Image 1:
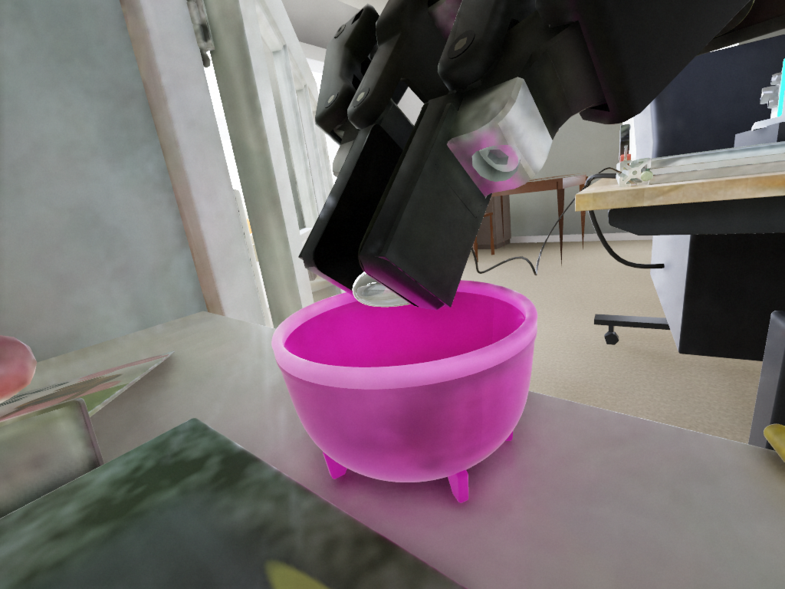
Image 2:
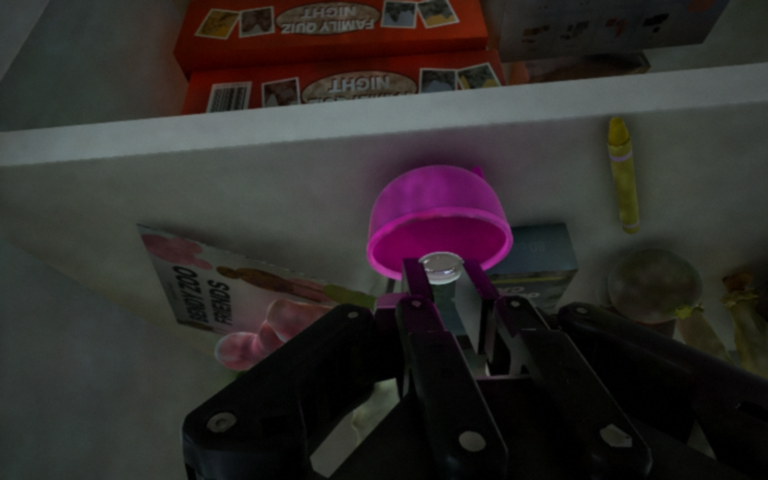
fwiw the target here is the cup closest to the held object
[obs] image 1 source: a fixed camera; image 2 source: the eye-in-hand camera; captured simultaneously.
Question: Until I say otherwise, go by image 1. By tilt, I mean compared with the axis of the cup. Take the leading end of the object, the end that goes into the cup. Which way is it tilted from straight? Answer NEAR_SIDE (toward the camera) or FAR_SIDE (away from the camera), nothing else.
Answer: NEAR_SIDE

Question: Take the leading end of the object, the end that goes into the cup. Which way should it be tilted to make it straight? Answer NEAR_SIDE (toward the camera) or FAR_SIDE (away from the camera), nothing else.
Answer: FAR_SIDE

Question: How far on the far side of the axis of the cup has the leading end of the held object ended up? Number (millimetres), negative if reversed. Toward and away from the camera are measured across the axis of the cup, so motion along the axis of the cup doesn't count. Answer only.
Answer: 0

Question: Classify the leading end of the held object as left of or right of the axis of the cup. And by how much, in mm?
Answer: left, 1 mm

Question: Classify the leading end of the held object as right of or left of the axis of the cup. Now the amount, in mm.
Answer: left, 1 mm

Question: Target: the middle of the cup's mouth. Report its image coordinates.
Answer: (401, 311)

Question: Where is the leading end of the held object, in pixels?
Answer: (396, 298)

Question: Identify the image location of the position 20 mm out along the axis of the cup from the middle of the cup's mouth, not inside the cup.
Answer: (390, 225)

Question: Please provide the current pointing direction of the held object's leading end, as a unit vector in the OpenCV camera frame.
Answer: [0.11, 0.97, 0.22]

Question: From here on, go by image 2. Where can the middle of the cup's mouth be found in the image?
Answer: (439, 253)

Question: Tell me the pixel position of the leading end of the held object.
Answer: (438, 261)

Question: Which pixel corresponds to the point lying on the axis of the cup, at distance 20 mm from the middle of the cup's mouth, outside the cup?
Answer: (444, 299)

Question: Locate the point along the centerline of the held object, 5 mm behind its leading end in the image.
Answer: (440, 272)

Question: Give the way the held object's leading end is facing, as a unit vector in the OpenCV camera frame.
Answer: [-0.03, -0.84, 0.54]

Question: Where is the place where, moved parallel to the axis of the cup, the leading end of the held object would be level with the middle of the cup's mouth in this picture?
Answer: (438, 254)

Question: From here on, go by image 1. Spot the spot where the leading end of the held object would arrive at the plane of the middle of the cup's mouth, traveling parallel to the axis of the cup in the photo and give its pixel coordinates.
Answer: (398, 312)
